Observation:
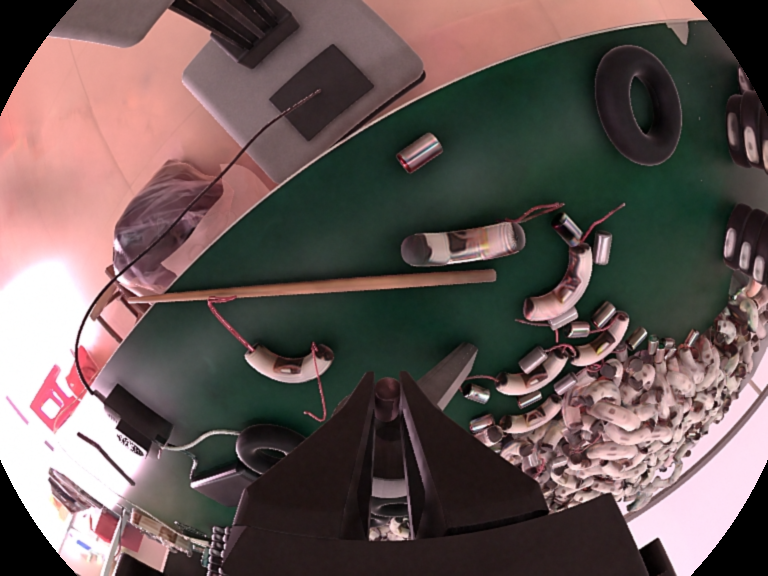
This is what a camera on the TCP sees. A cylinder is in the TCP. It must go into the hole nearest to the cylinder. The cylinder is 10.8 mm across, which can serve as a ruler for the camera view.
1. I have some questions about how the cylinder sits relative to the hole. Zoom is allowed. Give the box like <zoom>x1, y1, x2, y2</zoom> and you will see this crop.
<zoom>320, 350, 430, 460</zoom>
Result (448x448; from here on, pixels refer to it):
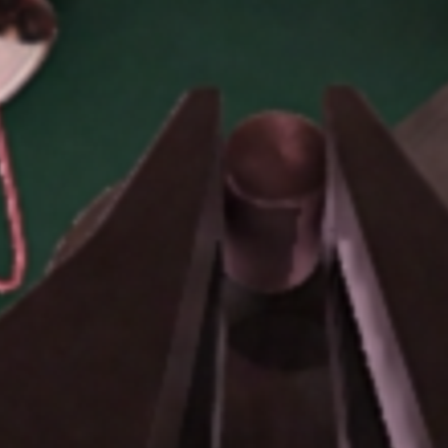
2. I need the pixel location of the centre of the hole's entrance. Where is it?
[288, 311]
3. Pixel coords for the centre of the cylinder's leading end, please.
[268, 250]
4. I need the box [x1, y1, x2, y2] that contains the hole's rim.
[215, 255, 361, 370]
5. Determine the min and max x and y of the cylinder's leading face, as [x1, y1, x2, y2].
[217, 208, 318, 293]
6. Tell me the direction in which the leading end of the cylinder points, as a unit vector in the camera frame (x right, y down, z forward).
[-0.05, 0.81, 0.58]
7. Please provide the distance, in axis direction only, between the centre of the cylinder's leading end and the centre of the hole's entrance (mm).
4
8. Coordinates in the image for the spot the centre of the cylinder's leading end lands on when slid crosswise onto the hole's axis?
[291, 290]
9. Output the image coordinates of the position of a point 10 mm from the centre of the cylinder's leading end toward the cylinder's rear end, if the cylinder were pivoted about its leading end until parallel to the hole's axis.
[276, 190]
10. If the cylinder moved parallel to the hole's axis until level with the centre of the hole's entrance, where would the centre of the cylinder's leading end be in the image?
[265, 271]
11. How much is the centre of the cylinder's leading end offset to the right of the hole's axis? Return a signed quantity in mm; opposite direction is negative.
-3
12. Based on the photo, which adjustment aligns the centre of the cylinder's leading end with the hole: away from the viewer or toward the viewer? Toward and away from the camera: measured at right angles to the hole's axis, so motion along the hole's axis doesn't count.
Toward
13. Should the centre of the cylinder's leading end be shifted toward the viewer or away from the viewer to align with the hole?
Toward
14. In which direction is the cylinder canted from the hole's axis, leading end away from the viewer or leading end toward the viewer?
Away
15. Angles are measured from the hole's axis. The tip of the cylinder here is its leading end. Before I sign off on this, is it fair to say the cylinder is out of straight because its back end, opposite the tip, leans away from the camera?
No
